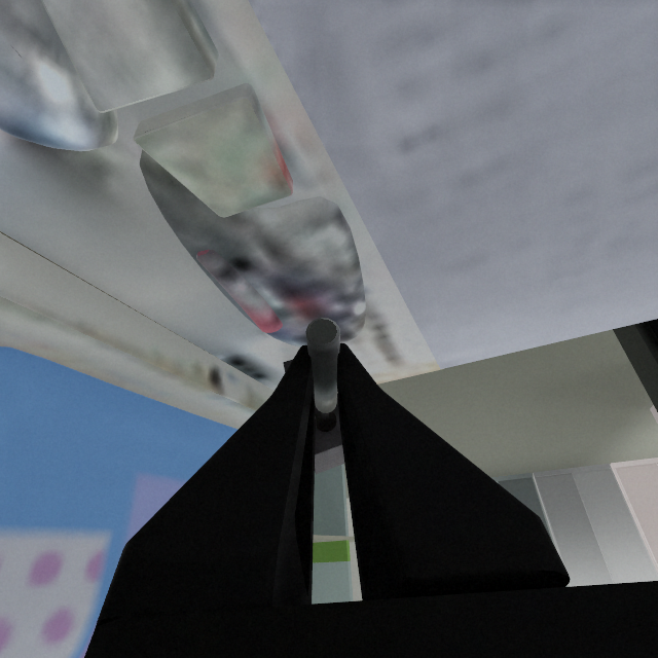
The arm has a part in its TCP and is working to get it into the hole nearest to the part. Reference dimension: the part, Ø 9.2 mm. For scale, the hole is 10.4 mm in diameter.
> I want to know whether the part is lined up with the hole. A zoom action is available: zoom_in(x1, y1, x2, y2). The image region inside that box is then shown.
zoom_in(260, 330, 370, 440)
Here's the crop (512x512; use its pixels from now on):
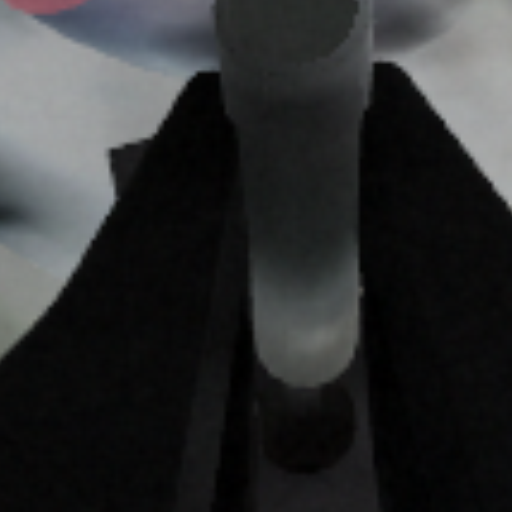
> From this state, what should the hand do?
Swing the part's tail end 4° away from the camera, pivoting on its leading end. Move the part 2.5 mm toward the camera. Then slide it straight in.
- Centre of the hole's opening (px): (304, 421)
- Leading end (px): (305, 339)
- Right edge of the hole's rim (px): (357, 420)
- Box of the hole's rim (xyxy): [251, 369, 356, 474]
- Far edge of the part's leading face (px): (305, 290)
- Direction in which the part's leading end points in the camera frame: [0.00, 0.47, 0.88]
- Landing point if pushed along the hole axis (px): (305, 395)
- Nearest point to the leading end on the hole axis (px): (303, 366)
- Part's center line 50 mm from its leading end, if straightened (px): (305, 65)
